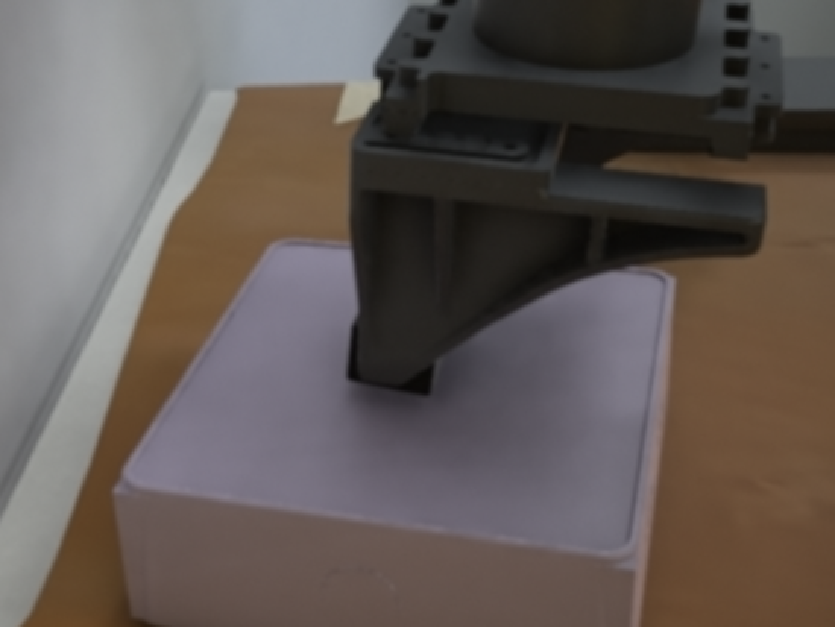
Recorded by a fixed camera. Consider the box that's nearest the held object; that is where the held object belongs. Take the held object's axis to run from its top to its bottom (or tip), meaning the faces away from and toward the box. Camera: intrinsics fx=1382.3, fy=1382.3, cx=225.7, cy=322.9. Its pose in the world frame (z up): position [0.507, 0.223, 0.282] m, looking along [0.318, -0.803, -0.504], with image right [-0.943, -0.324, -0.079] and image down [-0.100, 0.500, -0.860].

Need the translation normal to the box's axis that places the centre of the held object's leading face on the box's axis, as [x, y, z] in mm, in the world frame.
[-6.4, 6.8, 0.0]
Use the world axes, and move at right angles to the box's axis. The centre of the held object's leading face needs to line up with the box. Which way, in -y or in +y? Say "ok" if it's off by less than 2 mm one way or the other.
+y
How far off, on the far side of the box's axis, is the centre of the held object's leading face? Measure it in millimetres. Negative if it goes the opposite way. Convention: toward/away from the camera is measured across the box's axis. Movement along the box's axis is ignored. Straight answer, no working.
+8.1
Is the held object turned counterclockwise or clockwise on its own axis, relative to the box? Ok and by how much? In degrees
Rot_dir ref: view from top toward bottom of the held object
counterclockwise, 1°
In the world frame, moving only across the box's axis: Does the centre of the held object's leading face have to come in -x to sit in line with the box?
yes
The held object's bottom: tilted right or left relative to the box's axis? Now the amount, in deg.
left, 7°
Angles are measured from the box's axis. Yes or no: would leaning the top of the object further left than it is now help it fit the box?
yes
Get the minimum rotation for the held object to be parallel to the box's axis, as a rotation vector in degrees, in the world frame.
[0, 7, 0]
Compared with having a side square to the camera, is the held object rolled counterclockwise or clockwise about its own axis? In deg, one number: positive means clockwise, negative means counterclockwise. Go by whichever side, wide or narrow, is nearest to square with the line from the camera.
+8
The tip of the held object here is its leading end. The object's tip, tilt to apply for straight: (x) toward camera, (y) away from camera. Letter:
x
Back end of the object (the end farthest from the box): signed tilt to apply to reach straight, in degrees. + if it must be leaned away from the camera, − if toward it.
2°
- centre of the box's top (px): [419, 370]
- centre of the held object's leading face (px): [403, 346]
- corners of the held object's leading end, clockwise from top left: [380, 299], [458, 314], [429, 400], [344, 382]
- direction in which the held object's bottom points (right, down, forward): [-0.04, 0.84, 0.54]
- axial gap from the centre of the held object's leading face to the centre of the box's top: 3.5 mm
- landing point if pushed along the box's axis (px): [403, 356]
